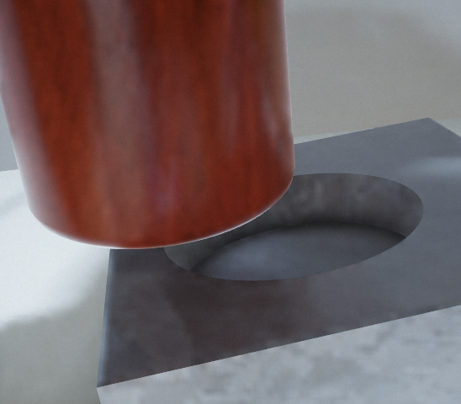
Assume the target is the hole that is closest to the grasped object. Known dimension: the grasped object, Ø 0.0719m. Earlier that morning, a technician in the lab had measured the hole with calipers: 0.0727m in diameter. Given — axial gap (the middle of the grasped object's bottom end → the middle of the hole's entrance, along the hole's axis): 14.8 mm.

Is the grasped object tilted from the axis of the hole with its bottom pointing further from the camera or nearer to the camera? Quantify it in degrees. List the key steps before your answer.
If it were straight, the grasped object would be seen about 72° from end-on
It's seen about 65° from end-on
Its top leans 72 - 65 = 7° nearer to the camera, so its bottom points further from the camera
Answer: Further, 7°
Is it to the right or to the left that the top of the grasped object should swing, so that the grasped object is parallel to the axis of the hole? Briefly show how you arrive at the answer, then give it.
Bottom at [165, 188]
50 mm back along its center line: [136, 4]
If it were straight, that would be at [124, 3]
The difference has a component of 13.9 px to the right
At about 4.07 px/mm, that's 13.9 / 4.07 = 3.4 mm
Its top leans asin(3.4 / 50) = 4° that way, so its bottom points to the left
Answer: Left
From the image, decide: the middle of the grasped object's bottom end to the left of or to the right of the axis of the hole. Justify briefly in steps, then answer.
Bottom at [165, 188], hole at [291, 218]
Gap along the axis ≈ 14.8 mm
Pushed straight in, it lands at [175, 237]
Its miss has a component of 117.6 px to the left
Scale that way ≈ 3.56 px/mm
Offset = 117.6 / 3.56 = 33.0 mm
Answer: Left
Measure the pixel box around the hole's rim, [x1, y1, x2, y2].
[163, 173, 423, 280]
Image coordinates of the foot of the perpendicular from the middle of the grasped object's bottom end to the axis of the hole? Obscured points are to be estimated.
[284, 169]
